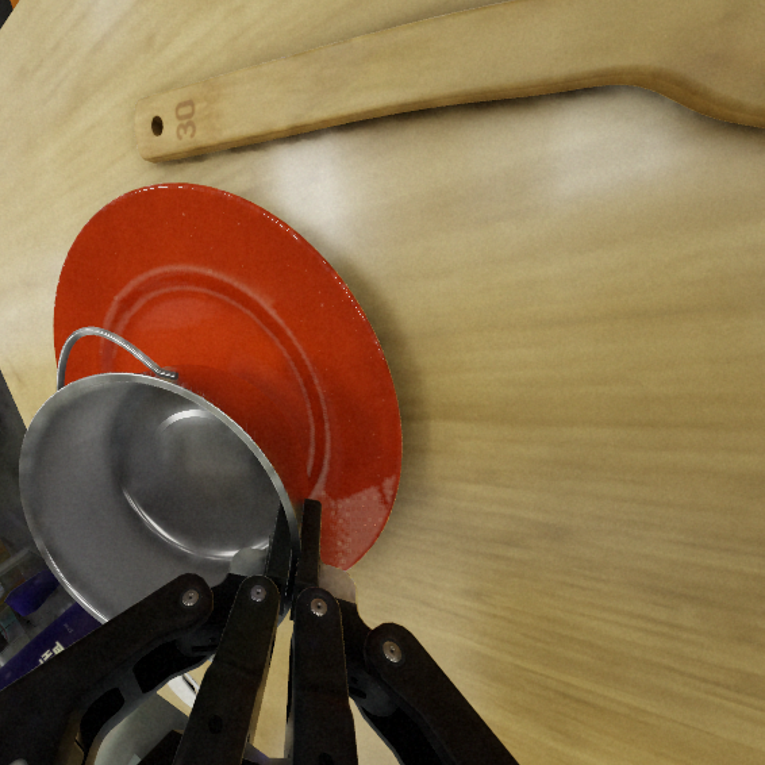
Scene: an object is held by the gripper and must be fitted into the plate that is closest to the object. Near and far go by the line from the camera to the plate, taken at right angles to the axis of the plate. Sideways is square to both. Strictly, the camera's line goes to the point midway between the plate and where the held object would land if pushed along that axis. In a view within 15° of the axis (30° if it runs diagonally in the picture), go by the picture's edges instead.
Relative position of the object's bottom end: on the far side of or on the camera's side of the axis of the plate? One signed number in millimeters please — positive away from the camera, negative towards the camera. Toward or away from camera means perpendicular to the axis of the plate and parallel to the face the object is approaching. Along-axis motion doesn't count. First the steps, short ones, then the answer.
Leading end at x=202, y=468, plate at x=179, y=426
Gap along the axis ≈ 22.7 mm
Pushed straight in, it lands at x=226, y=449
Its miss has a component of 25.6 px towards the camera
Scale that way ≈ 1.09 px/mm
Offset = 25.6 / 1.09 = 23.5 mm
=> -23.5
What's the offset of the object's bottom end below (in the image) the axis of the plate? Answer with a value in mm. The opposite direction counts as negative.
+27.9
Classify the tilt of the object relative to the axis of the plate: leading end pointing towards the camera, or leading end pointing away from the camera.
away
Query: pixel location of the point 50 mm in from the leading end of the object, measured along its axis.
x=149, y=522
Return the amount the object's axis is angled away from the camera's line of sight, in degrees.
36 degrees
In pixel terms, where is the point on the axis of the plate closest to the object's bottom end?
x=153, y=442
